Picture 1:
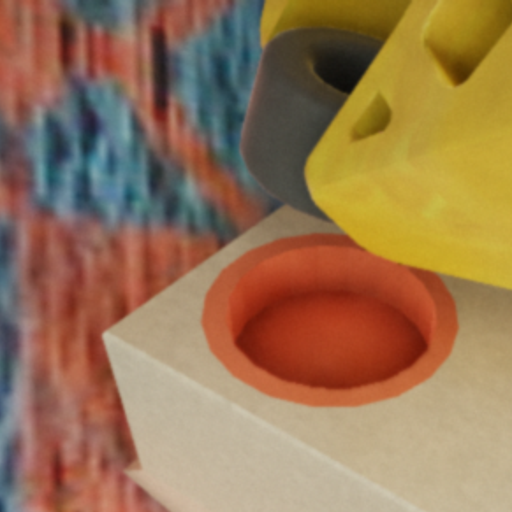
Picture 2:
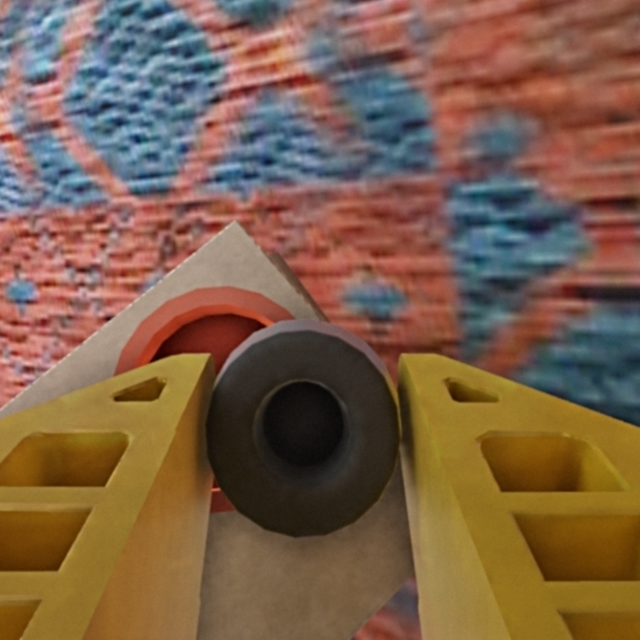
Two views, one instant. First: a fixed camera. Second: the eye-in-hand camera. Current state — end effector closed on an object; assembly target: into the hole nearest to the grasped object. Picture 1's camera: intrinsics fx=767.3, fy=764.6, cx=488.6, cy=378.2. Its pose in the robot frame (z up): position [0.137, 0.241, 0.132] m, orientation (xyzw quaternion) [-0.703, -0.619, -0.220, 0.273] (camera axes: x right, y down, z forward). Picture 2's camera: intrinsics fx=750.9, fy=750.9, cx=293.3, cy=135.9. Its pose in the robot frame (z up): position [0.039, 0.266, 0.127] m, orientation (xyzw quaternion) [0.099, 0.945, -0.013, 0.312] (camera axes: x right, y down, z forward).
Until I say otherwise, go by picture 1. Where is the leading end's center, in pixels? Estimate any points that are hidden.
[340, 171]

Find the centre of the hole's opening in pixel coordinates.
[334, 311]

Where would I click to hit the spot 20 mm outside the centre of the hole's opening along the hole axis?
[336, 181]

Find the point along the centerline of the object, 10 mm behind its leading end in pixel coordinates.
[356, 101]

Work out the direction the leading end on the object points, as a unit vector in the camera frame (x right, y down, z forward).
[-0.33, 0.66, 0.67]

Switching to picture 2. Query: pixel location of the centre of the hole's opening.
[217, 393]

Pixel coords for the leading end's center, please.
[304, 416]

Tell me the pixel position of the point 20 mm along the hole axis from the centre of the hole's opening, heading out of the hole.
[201, 381]

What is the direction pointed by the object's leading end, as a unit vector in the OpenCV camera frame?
[0.03, 0.22, 0.97]

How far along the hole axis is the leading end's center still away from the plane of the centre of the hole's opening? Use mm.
12.3 mm

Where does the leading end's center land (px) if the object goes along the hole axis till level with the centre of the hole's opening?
[303, 420]

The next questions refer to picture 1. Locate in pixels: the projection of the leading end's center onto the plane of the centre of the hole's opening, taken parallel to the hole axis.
[339, 245]

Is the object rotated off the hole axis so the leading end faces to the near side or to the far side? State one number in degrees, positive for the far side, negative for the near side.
-1.0

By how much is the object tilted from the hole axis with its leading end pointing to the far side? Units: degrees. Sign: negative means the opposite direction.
-1.0

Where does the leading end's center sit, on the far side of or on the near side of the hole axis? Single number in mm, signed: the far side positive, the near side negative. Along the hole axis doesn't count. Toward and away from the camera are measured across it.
13.6

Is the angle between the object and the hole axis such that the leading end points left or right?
left

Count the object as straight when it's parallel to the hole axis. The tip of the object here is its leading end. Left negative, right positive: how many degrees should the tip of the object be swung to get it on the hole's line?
10.2°
